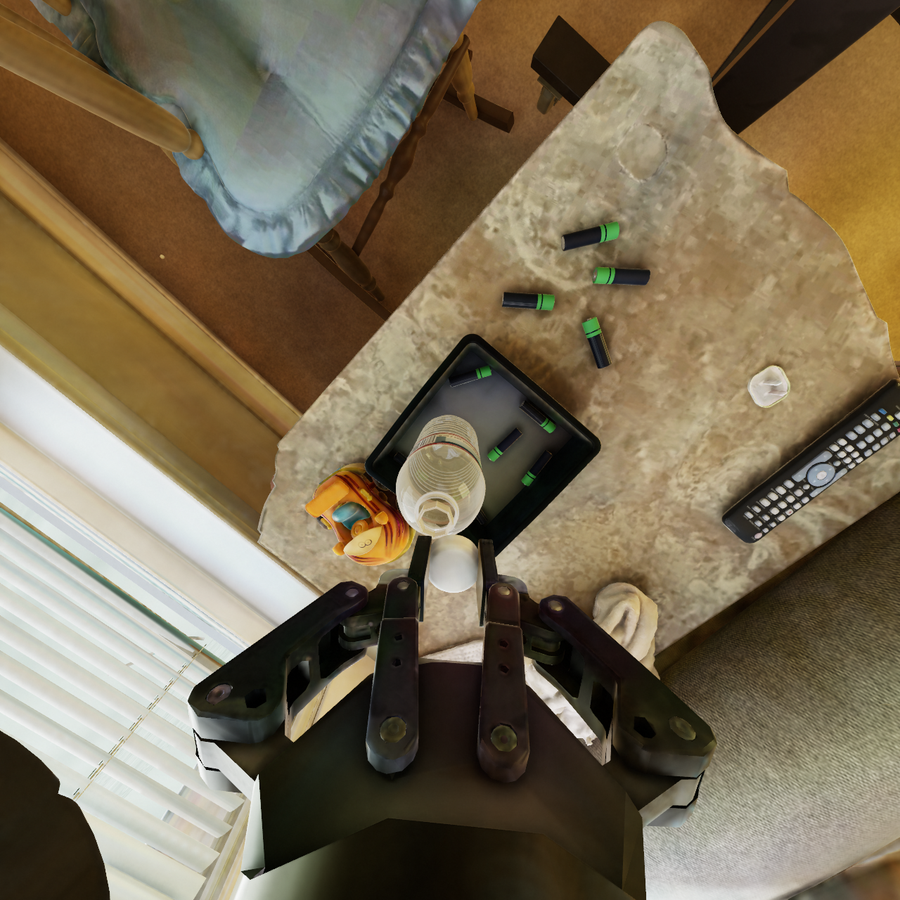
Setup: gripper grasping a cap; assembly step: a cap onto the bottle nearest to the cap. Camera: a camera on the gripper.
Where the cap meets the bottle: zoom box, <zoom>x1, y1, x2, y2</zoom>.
<zoom>400, 460, 550, 610</zoom>
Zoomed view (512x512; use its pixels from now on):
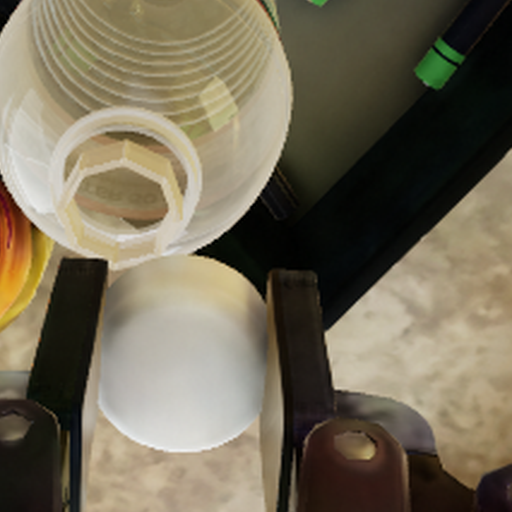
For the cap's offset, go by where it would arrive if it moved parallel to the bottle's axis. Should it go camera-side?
Yes.
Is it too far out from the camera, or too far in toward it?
Too far out from the camera, 2.3 mm.
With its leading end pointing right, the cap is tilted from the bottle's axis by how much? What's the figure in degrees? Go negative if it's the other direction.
0
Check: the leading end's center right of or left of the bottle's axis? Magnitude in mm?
12.0 mm right
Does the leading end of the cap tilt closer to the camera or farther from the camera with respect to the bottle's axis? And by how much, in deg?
2° farther
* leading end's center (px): (182, 335)
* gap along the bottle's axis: 30.9 mm
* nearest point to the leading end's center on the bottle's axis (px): (103, 312)
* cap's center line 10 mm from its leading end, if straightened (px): (180, 375)
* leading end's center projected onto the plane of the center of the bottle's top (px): (187, 234)
